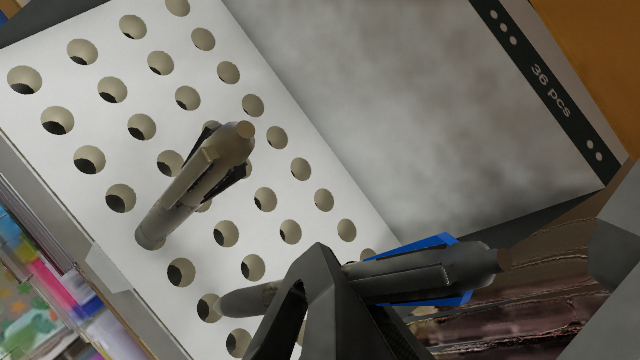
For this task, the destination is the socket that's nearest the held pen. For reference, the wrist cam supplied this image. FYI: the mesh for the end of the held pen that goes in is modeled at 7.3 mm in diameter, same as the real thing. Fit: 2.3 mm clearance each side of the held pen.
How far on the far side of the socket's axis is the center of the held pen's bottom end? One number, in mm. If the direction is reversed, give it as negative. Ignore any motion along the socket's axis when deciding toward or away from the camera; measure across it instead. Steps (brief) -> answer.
Leading end at (215, 307), socket at (210, 308)
Gap along the axis ≈ 0.2 mm
Pushed straight in, it lands at (215, 307)
Its miss has a component of 4.8 px away from the camera
Scale that way ≈ 2.35 px/mm
Offset = 4.8 / 2.35 = 2.0 mm
Answer: 2.0
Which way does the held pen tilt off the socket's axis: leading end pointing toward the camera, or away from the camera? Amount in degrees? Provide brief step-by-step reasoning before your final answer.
If it were straight, the held pen would be seen about 22° from end-on
It's seen about 24° from end-on
Its rear end leans 24 - 22 = 2° away from the camera, so its leading end points toward the camera
Answer: 2 degrees toward
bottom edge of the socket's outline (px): (213, 323)
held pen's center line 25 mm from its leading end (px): (243, 302)
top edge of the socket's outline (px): (208, 293)
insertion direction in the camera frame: [-0.53, 0.26, 0.80]
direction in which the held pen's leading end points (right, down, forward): [-0.56, 0.25, 0.79]
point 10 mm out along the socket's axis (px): (220, 306)
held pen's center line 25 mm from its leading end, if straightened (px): (241, 302)
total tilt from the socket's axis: 1 degree
